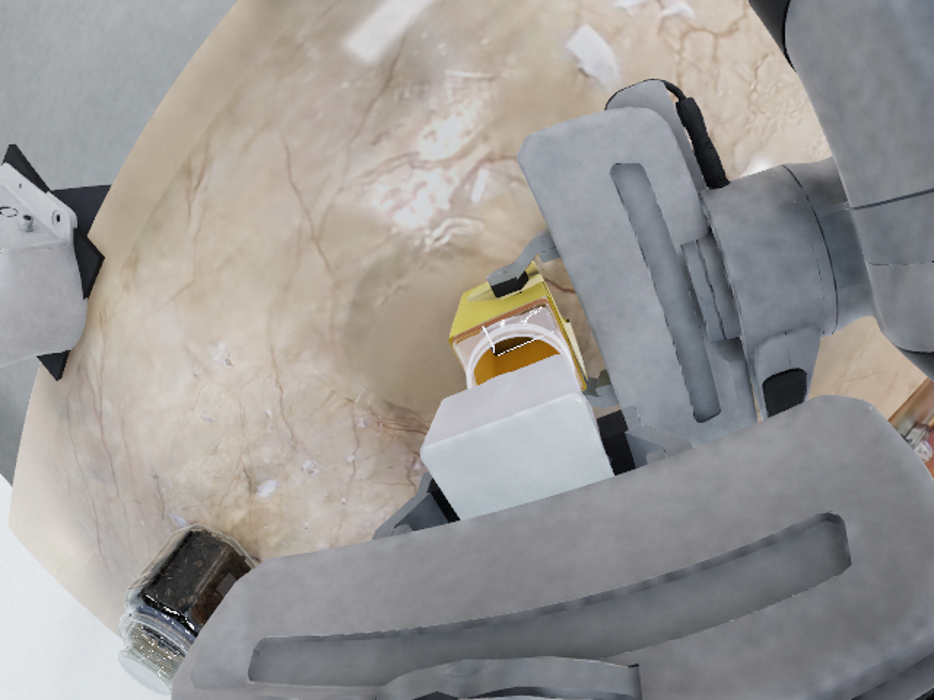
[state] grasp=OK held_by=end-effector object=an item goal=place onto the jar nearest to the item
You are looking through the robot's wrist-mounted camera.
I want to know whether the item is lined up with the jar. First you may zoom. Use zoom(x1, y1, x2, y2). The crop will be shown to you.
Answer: zoom(370, 300, 620, 550)
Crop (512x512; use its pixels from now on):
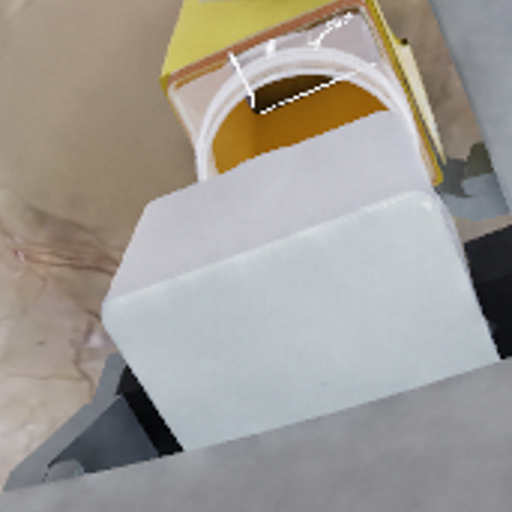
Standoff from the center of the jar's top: 34 mm
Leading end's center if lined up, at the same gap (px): (318, 246)

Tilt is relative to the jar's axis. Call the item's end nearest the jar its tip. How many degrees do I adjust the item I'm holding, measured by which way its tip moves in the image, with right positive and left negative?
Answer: -2°

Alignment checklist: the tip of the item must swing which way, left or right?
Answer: left
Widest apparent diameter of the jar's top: 218 px
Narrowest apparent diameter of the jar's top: 199 px
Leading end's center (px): (318, 267)

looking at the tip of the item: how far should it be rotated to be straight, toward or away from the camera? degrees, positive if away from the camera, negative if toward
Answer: +4°
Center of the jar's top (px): (309, 173)

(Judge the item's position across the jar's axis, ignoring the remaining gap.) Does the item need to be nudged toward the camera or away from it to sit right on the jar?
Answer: Toward it
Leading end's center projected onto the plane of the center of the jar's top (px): (309, 192)
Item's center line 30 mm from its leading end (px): (322, 366)
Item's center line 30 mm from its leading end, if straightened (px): (327, 357)
